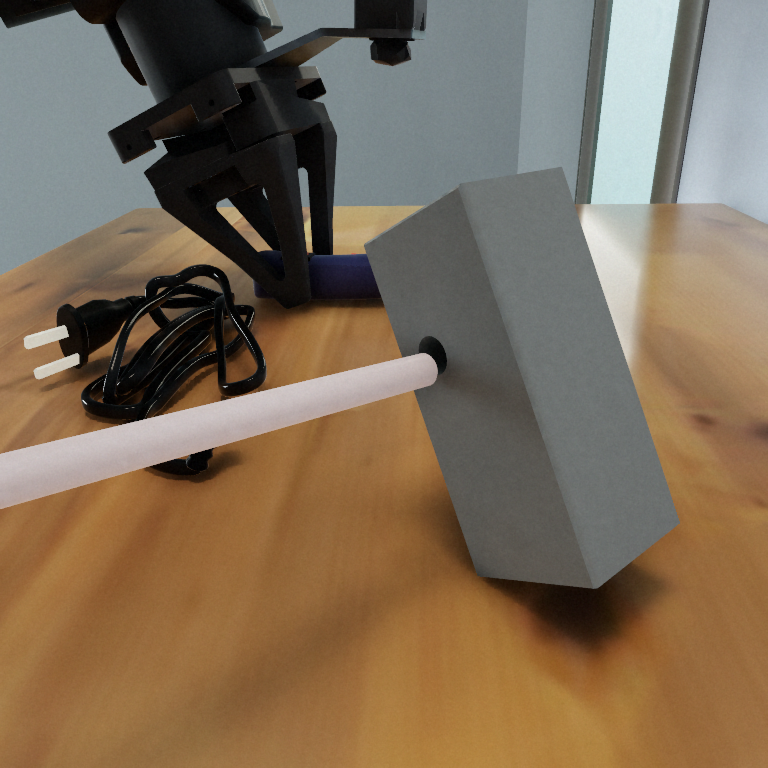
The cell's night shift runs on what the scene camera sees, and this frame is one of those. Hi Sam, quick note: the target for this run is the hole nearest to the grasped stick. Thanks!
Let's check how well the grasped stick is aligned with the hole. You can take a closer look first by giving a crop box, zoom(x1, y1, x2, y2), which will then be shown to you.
zoom(310, 300, 480, 470)
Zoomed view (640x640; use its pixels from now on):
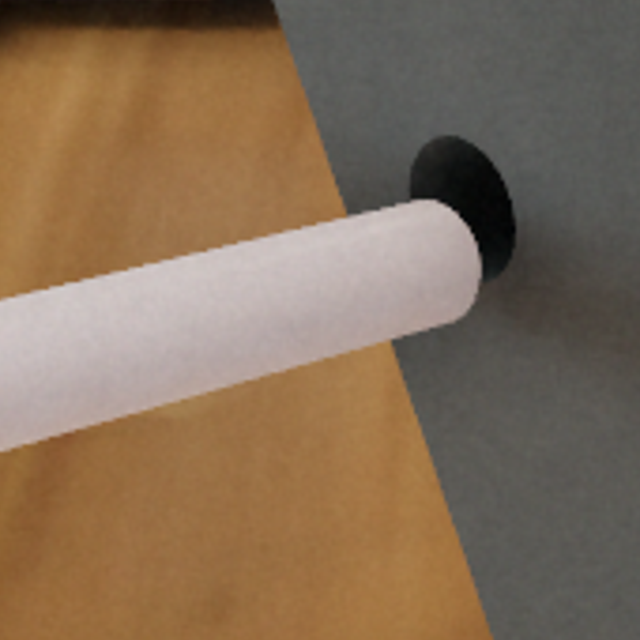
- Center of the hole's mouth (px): [461, 210]
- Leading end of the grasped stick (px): [439, 260]
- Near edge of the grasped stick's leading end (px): [482, 245]
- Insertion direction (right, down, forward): [0.77, -0.29, 0.58]
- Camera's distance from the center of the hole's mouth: 14.7 cm
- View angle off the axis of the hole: 50°
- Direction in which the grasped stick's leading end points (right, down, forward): [0.73, -0.19, 0.66]
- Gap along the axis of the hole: 2 mm
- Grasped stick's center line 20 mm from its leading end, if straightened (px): [163, 363]
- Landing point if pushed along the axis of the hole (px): [468, 249]
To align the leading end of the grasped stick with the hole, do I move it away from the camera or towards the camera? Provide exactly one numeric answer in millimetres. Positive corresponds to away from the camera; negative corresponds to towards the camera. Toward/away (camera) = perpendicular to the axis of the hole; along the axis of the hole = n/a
-1
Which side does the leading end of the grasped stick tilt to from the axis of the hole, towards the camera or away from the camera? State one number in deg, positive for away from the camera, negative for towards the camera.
6
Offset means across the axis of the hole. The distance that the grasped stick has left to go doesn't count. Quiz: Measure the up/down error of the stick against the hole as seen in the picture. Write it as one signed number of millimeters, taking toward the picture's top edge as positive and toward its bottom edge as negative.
-2 mm
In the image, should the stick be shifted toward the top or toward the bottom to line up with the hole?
Toward the top
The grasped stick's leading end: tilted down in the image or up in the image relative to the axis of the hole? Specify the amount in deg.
4° down
